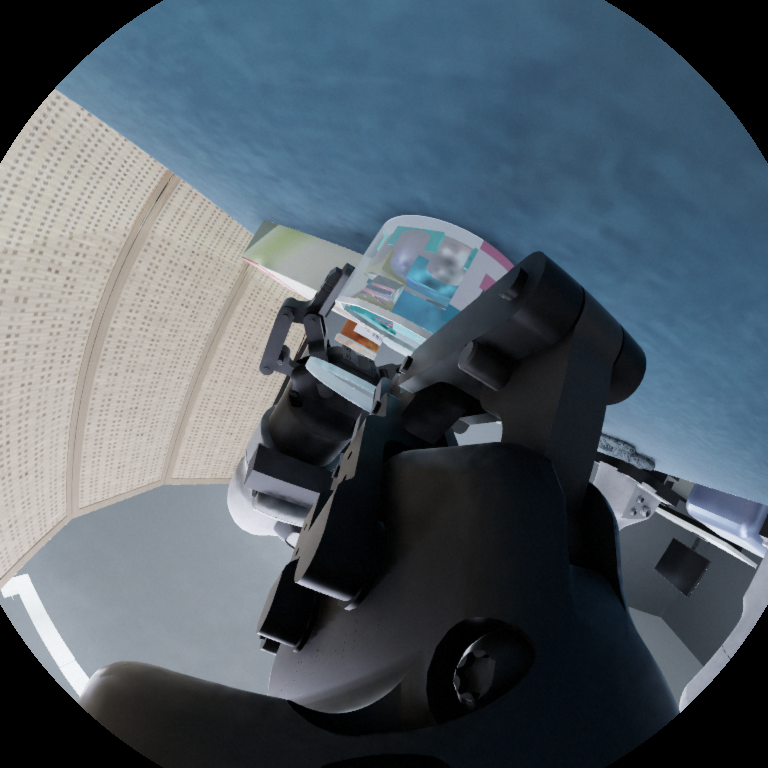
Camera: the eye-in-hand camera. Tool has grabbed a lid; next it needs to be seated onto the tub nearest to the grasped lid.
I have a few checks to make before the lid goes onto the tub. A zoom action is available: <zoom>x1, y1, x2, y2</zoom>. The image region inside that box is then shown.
<zoom>260, 260, 530, 530</zoom>
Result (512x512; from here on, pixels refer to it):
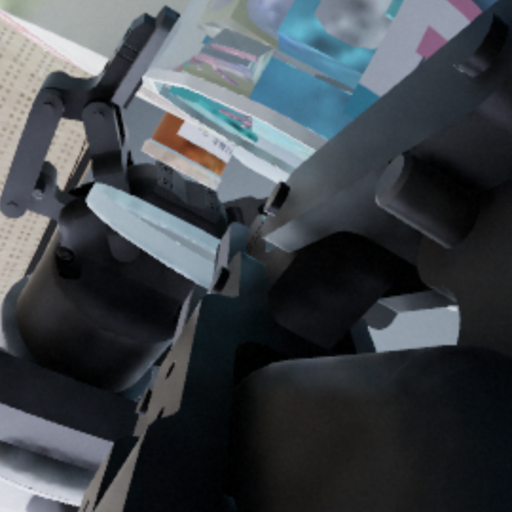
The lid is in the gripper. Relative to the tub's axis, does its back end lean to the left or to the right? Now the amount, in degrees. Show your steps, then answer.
Leading end at [236, 259]
10 mm back along its center line: [221, 285]
If it were straight, that would be at [221, 286]
The difference has a component of 0.2 px to the left
At about 3.09 px/mm, that's 0.2 / 3.09 = 0.1 mm
Its back end leans asin(0.1 / 10) = 1° that way, so its leading end points to the right
=> left, 1°
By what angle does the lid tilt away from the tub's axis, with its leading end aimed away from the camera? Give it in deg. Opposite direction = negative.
+1
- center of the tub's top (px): [285, 158]
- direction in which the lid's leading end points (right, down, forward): [0.48, -0.87, -0.04]
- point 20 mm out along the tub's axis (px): [253, 216]
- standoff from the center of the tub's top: 34.8 mm
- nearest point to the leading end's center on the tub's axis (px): [230, 259]
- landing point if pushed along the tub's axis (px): [288, 164]
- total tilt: 1°
